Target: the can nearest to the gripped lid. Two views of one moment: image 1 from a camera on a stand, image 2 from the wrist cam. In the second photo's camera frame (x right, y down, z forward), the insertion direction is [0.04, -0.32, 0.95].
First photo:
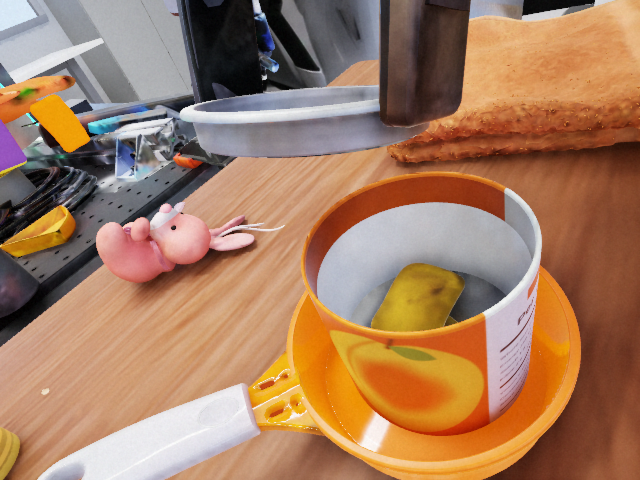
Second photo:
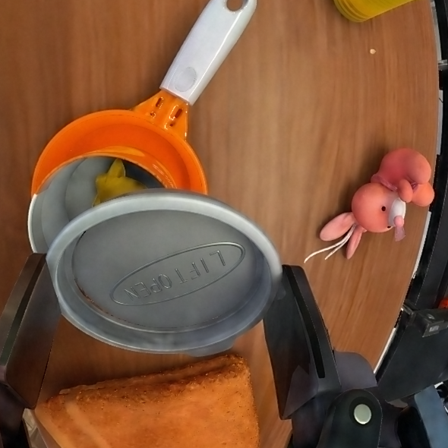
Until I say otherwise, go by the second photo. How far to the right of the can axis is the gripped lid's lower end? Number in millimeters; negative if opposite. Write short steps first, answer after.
Leading end at (164, 274), can at (102, 234)
Gap along the axis ≈ 30.1 mm
Pushed straight in, it lands at (164, 238)
Its miss has a component of 60.8 px right
Scale that way ≈ 2.58 px/mm
Offset = 60.8 / 2.58 = 23.6 mm
Answer: 23.6

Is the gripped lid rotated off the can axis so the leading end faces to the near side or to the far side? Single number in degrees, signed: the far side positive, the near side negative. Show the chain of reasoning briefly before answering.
If it were straight, the gripped lid would be seen about 27° from end-on
It's seen about 47° from end-on
Its back end leans 47 - 27 = 20° to the far side, so its leading end points to the near side
Answer: -20
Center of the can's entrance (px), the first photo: (408, 236)
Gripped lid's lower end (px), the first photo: (313, 133)
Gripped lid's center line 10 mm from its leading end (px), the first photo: (310, 93)
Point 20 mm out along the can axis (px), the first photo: (396, 177)
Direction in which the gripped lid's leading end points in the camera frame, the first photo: [0.07, 0.90, 0.43]
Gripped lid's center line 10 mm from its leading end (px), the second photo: (163, 301)
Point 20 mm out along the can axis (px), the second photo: (91, 255)
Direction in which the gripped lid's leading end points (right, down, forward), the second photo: [0.05, -0.63, 0.78]
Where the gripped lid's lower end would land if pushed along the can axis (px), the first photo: (342, 217)

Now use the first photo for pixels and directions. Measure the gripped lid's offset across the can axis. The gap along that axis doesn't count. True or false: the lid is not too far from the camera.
False

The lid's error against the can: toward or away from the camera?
Away

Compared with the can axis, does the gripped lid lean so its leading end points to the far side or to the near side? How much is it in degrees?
15° to the near side
